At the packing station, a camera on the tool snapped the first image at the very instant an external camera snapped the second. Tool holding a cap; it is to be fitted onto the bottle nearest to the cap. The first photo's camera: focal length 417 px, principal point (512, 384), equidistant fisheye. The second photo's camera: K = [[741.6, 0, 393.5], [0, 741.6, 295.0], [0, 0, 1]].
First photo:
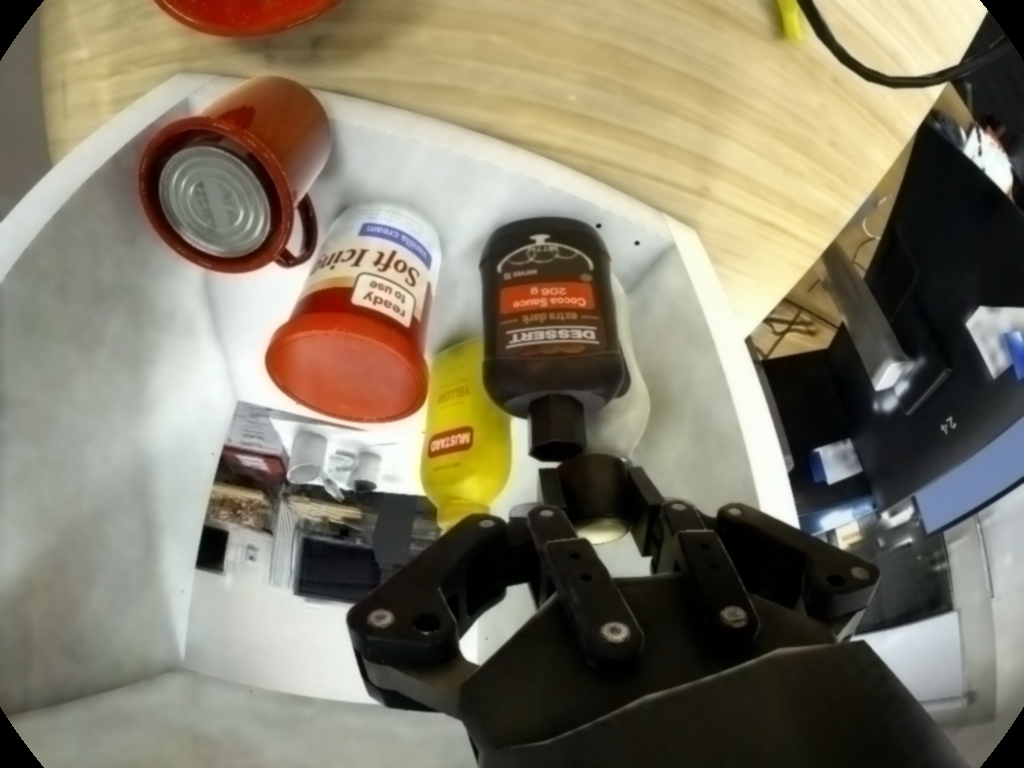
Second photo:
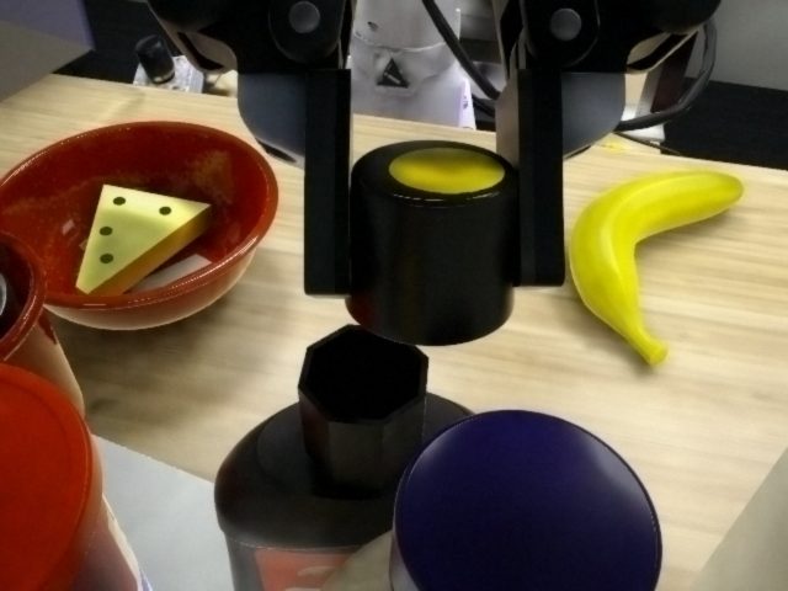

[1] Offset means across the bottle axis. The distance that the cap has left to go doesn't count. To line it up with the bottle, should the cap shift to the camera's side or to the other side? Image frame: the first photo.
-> the other side
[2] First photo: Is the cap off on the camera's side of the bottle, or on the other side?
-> the camera's side
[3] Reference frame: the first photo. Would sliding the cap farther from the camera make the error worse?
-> No
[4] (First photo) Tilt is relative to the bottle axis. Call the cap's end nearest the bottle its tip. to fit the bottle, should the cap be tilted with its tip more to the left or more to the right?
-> right
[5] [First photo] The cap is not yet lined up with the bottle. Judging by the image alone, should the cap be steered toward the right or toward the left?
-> Toward the left
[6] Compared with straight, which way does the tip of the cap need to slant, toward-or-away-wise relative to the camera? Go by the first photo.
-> Toward the camera
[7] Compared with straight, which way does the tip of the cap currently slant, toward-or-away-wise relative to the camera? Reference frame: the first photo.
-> Away from the camera
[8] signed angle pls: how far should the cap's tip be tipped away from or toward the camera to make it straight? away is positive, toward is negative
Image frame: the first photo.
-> -13°
